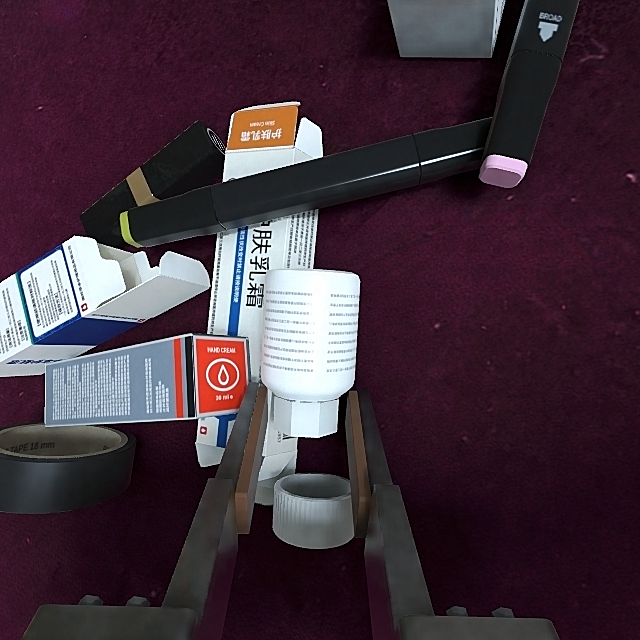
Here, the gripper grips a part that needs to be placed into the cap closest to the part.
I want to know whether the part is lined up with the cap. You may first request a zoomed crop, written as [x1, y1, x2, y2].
[110, 250, 420, 560]
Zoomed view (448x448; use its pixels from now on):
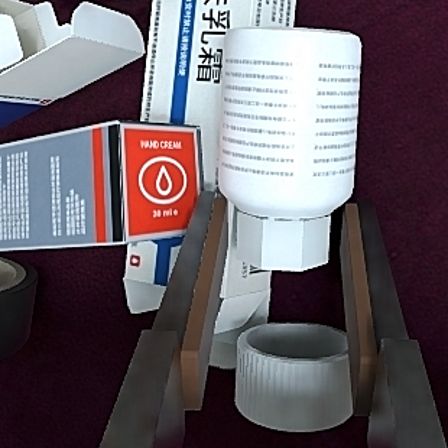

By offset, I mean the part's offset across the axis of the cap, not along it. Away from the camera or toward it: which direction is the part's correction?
Toward the camera.

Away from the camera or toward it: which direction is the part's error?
Away from the camera.

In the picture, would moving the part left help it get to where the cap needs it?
No

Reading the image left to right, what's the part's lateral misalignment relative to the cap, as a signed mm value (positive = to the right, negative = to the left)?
-5 mm

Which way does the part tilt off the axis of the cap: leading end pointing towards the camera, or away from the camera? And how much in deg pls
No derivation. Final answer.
away, 7.2°

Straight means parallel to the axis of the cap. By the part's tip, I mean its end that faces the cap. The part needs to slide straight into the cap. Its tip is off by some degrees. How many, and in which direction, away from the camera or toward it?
7.2 degrees, away from the camera.

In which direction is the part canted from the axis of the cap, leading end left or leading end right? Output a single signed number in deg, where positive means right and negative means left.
-0.1
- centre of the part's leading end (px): (282, 254)
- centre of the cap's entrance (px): (298, 339)
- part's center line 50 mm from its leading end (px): (292, 53)
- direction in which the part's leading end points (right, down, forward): [-0.05, 1.00, 0.07]
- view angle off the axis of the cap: 72.0°
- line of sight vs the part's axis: 71.9°
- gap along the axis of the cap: 20 mm
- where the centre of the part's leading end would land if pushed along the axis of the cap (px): (278, 336)
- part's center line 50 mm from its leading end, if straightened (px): (292, 54)
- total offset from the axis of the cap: 5 mm
